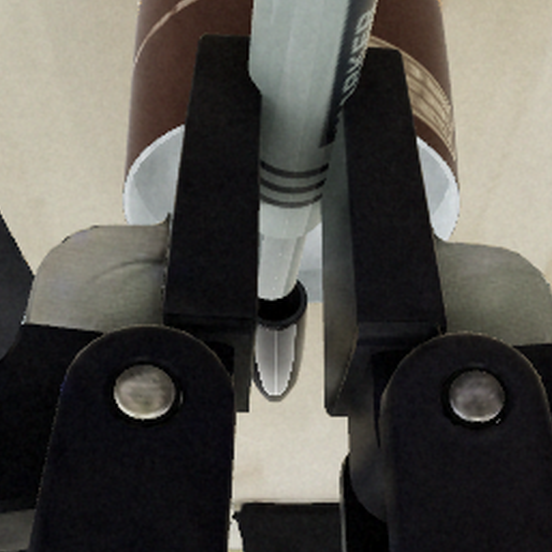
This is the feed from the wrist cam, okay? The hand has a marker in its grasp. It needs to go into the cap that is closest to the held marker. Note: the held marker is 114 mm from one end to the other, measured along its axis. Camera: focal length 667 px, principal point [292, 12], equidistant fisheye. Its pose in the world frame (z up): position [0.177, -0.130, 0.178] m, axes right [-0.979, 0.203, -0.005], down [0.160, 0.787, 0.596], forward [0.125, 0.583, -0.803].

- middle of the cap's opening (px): [274, 298]
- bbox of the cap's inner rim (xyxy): [247, 276, 301, 321]
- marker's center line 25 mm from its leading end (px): [281, 206]
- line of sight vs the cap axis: 30°
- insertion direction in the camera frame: [-0.02, 0.81, 0.59]
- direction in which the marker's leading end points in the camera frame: [-0.09, 0.73, 0.68]
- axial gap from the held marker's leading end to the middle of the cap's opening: 13 mm
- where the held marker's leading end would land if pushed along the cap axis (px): [270, 312]

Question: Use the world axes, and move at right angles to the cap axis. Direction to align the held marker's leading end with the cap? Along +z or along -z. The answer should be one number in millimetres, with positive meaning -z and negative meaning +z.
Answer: 3

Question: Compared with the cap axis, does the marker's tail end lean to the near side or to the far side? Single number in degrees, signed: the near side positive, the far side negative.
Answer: 7

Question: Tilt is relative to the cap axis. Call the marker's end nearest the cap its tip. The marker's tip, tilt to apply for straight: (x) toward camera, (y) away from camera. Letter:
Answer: x

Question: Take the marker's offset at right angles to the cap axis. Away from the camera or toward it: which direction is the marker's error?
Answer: Toward the camera.

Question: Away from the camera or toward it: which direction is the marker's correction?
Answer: Away from the camera.

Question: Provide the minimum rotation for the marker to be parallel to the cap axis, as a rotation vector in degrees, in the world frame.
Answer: [7, -2, 4]

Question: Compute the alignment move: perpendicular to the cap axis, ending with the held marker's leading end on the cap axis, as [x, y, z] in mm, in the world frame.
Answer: [-0.6, 0.2, -3.2]

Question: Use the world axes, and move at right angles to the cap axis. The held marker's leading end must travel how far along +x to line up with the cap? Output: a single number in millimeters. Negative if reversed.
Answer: -1
